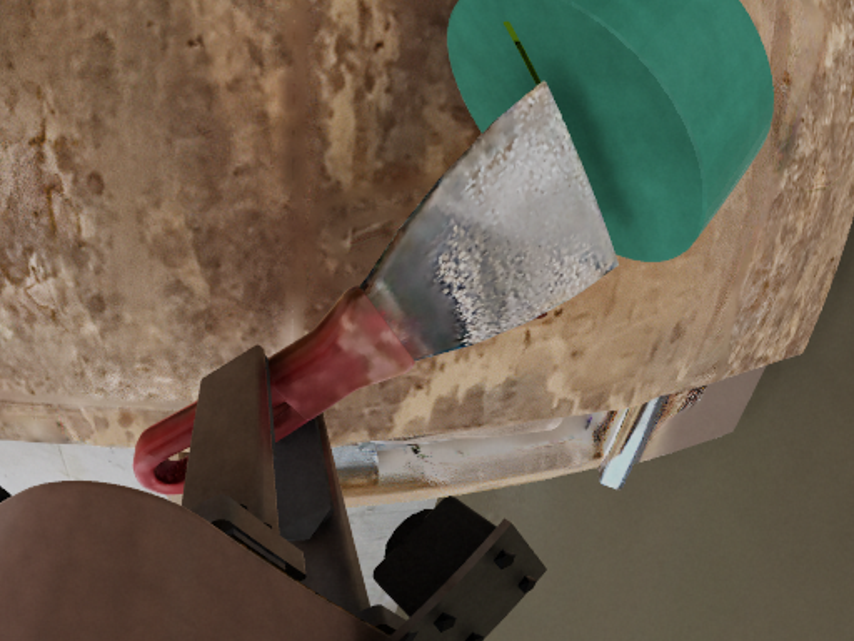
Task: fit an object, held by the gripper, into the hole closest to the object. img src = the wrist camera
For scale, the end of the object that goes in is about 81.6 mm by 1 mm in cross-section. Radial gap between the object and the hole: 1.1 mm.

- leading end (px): (588, 181)
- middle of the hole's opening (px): (563, 134)
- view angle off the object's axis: 68°
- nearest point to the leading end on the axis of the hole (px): (540, 156)
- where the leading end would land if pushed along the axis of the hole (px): (611, 157)
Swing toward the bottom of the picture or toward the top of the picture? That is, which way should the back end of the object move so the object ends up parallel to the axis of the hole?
down
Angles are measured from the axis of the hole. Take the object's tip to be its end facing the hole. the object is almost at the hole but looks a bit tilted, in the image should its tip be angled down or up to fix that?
its tip should be angled up.
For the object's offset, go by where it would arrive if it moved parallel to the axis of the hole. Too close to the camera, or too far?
Too close.
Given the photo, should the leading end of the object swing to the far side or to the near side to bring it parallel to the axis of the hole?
far side
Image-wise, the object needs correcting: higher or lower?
Higher
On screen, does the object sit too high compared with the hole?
No
